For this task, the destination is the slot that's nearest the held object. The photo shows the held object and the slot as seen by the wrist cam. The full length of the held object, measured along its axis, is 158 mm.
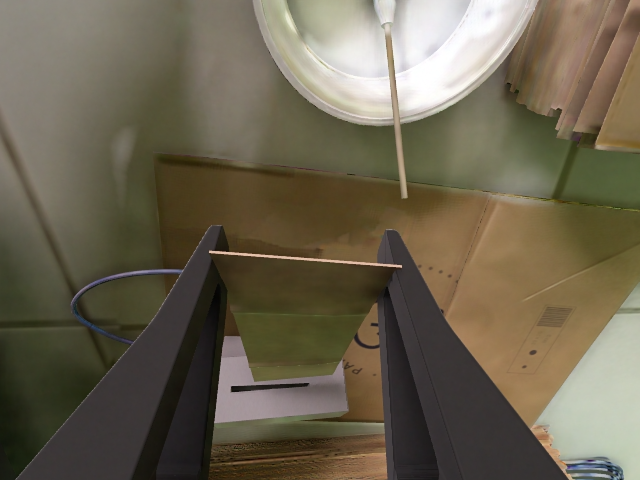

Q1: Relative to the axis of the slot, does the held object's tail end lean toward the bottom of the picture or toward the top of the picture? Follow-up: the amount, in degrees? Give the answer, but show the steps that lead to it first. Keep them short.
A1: Leading end at (293, 377)
50 mm back along its center line: (295, 358)
If it were straight, that would be at (302, 357)
The difference has a component of 1.4 px toward the bottom of the picture
At about 2.17 px/mm, that's 1.4 / 2.17 = 0.6 mm
Its tail end leans asin(0.6 / 50) = 1° that way, so its leading end points toward the top of the picture
So: 1° down
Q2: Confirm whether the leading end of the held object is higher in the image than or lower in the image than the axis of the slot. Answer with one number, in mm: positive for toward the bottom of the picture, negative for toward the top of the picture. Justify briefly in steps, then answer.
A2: Leading end at (293, 377), slot at (270, 386)
Gap along the axis ≈ 17.2 mm
Pushed straight in, it lands at (291, 383)
Its miss has a component of 3.5 px toward the top of the picture
Scale that way ≈ 1.73 px/mm
Offset = 3.5 / 1.73 = 2.0 mm
So: -2.0
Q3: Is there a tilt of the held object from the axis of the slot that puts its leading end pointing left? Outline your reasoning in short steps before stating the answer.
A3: Leading end at (293, 377)
50 mm back along its center line: (295, 358)
If it were straight, that would be at (302, 357)
The difference has a component of 6.9 px left
At about 2.14 px/mm, that's 6.9 / 2.14 = 3.2 mm
Its tail end leans asin(3.2 / 50) = 4° that way, so its leading end points right
So: No
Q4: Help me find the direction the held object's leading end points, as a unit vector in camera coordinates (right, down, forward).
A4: [-0.07, 0.48, 0.88]
